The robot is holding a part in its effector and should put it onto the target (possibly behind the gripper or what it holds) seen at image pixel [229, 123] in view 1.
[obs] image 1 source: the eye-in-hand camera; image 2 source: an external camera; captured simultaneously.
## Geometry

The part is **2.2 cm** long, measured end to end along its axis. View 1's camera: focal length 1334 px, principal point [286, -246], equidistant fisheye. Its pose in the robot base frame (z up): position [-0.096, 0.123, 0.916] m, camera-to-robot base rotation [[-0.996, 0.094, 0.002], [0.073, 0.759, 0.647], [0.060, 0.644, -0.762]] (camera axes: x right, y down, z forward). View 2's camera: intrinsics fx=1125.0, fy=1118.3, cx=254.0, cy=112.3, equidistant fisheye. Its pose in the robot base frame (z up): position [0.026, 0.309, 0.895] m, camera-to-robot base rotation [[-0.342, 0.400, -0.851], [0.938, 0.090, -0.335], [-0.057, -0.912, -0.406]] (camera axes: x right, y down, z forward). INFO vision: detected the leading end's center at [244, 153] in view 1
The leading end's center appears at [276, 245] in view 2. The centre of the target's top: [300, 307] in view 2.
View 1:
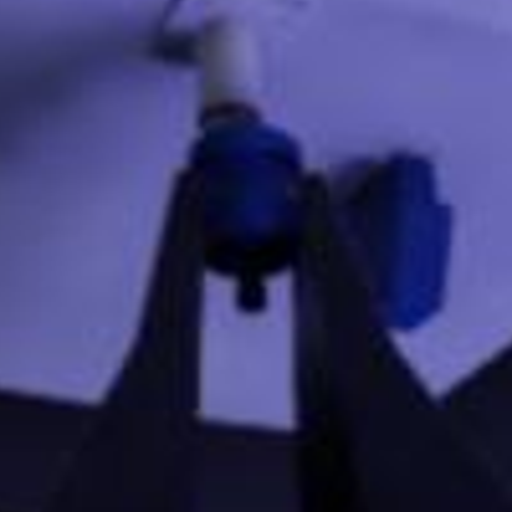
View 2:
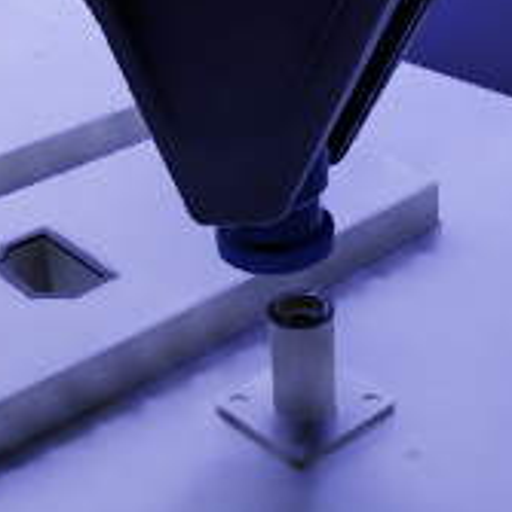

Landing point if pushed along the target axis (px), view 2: [278, 294]
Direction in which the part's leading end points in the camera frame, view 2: [0.07, 0.91, 0.42]
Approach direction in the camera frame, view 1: [-0.06, -0.64, 0.76]
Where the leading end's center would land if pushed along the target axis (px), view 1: [242, 107]
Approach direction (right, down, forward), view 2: [0.06, 0.91, 0.41]
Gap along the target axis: 7.2 mm
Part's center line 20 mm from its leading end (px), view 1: [248, 293]

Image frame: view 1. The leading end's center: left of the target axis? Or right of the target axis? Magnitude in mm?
Right, 1.8 mm

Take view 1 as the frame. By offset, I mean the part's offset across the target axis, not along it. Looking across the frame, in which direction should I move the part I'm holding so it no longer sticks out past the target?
To the left.

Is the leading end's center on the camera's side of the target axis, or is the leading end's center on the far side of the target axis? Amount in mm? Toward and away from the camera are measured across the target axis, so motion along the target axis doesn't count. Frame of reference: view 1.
Camera's side, 3.7 mm

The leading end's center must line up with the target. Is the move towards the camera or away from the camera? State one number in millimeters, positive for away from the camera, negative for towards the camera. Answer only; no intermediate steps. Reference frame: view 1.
3.7
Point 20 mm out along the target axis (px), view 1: [234, 255]

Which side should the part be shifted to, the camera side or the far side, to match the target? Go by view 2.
The camera side, 3.2 mm.

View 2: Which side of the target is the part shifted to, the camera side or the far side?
The far side, 3.2 mm.
